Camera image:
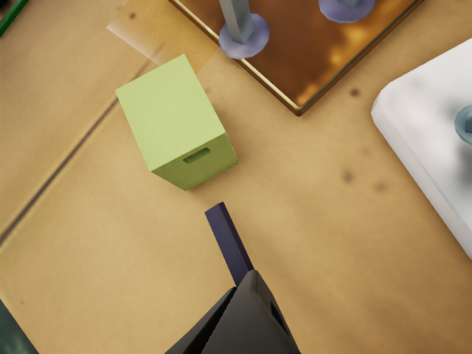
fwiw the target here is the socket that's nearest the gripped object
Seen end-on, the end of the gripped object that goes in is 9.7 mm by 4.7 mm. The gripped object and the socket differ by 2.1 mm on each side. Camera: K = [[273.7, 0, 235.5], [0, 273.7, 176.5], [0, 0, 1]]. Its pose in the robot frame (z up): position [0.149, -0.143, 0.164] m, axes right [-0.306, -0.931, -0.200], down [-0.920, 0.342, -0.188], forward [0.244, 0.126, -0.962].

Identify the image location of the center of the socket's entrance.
(197, 155)

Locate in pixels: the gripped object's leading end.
(213, 206)

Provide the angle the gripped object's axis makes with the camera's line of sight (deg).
77.5

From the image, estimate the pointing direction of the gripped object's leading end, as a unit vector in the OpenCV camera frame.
[-0.43, -0.86, 0.28]

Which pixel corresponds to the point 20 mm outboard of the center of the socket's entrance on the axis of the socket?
(215, 192)

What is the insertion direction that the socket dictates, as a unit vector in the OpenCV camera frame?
[-0.44, -0.86, 0.26]

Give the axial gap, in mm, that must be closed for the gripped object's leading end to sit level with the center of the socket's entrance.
26.2 mm

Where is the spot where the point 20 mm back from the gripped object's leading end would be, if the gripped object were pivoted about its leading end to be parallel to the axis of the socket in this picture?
(233, 248)

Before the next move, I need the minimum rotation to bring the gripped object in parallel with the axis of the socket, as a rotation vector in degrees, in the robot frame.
[0, -1, 1]

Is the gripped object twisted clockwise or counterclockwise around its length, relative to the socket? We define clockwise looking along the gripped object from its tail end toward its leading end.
counterclockwise

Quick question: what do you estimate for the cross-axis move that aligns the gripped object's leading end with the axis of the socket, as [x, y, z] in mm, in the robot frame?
[0.4, -2.8, -3.5]

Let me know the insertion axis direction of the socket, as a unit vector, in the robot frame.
[0.99, 0.15, 0.00]

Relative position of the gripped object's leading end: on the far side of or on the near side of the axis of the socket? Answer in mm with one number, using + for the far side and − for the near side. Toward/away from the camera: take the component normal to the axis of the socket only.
-2.8

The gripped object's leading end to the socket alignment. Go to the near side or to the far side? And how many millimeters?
2.8 mm to the far side

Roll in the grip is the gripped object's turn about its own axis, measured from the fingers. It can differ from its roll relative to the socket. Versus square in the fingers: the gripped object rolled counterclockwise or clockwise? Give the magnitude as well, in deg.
19.5° counterclockwise

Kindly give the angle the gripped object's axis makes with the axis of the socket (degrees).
1.4
